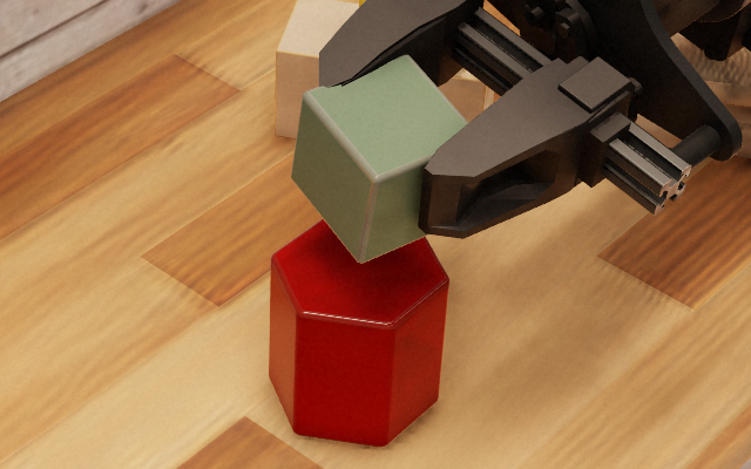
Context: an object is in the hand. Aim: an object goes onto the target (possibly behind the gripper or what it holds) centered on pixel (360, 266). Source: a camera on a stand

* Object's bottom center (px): (375, 200)
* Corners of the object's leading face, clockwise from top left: (287, 178), (391, 137), (463, 222), (358, 267)
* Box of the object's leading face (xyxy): [287, 137, 463, 267]
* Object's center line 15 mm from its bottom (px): (384, 156)
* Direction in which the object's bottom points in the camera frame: [-0.14, 0.64, 0.75]
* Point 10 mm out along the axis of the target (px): (362, 233)
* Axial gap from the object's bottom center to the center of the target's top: 18 mm
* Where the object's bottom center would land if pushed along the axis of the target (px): (371, 260)
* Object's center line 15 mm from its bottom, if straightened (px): (378, 148)

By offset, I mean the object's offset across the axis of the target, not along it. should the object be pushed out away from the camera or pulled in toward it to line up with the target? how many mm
pulled in toward the camera, 2 mm

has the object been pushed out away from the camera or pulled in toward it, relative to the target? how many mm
pushed out away from the camera, 2 mm

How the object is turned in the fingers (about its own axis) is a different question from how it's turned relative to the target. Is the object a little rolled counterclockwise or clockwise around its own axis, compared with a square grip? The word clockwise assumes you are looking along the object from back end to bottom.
Clockwise

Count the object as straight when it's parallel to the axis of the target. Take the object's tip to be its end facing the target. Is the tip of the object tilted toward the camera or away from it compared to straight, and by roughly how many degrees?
Away from the camera, 9°

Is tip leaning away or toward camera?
away

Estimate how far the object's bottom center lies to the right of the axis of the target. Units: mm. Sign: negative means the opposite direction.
3

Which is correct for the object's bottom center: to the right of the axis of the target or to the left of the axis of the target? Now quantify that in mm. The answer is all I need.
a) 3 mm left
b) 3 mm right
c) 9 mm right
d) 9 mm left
b

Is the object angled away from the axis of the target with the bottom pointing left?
Yes

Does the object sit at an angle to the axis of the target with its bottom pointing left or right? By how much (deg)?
6° left
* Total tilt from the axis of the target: 11°
